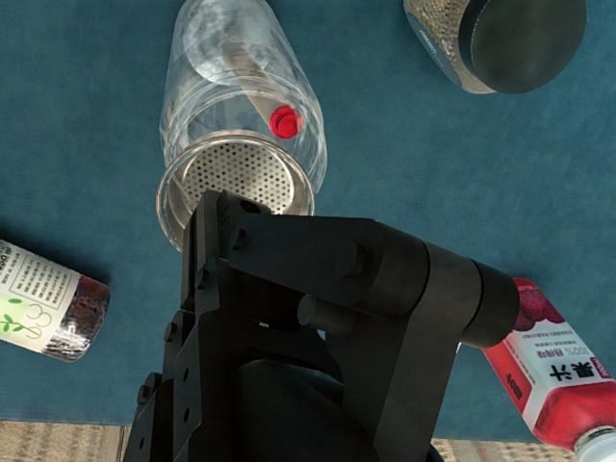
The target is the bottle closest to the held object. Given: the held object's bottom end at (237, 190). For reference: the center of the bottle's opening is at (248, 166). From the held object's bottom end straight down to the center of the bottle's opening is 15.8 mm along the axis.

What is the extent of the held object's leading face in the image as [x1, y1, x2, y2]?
[171, 129, 300, 243]
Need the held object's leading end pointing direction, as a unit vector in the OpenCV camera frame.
[-0.10, -0.52, 0.85]
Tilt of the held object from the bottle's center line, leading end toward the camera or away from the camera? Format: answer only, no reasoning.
Away
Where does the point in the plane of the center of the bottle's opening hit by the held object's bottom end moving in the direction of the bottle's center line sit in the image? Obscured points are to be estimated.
(234, 169)
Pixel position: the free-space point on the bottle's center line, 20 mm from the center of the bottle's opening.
(253, 193)
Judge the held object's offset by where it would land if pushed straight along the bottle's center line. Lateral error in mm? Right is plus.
-5 mm
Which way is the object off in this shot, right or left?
It's off to the left.
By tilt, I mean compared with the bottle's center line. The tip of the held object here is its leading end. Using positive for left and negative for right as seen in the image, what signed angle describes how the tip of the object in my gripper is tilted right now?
-3°
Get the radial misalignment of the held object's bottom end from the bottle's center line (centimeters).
0.5 cm
